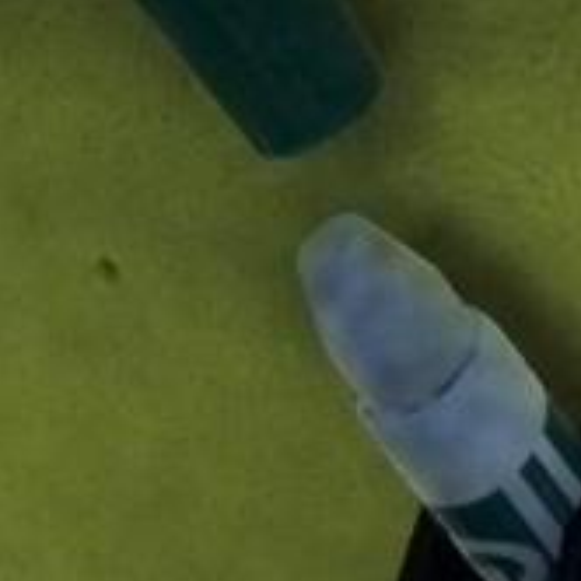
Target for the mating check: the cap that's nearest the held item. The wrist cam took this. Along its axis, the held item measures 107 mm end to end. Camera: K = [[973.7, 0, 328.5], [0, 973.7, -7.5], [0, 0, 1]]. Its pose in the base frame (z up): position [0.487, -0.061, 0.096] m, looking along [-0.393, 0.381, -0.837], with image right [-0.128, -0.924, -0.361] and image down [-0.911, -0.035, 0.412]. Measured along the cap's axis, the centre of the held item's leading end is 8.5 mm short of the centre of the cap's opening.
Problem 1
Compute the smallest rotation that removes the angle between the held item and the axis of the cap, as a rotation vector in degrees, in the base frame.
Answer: [-2, 3, 0]

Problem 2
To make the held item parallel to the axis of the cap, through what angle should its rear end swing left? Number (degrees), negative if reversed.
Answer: 2

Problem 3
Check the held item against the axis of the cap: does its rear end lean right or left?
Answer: right

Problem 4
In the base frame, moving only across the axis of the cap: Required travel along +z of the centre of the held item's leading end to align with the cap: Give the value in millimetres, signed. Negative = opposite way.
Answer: -10.7

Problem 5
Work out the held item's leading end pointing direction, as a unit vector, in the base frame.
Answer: [0.89, 0.46, 0.07]

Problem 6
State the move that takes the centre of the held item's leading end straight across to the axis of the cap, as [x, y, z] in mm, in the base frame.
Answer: [0.3, -0.5, -10.7]

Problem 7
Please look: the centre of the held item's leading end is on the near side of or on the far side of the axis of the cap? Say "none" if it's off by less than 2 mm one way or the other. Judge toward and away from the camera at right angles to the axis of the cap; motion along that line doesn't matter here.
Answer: near side

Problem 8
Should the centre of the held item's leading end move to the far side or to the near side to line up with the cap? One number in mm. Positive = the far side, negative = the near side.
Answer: 8.0

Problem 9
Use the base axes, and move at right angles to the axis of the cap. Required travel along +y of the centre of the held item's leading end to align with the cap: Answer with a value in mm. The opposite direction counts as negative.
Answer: -0.5
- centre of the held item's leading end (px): (328, 241)
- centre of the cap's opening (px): (324, 116)
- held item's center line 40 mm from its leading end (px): (531, 508)
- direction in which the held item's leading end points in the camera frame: [-0.56, -0.80, -0.23]
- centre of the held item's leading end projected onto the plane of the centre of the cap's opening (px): (281, 174)
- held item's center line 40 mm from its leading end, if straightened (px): (529, 527)
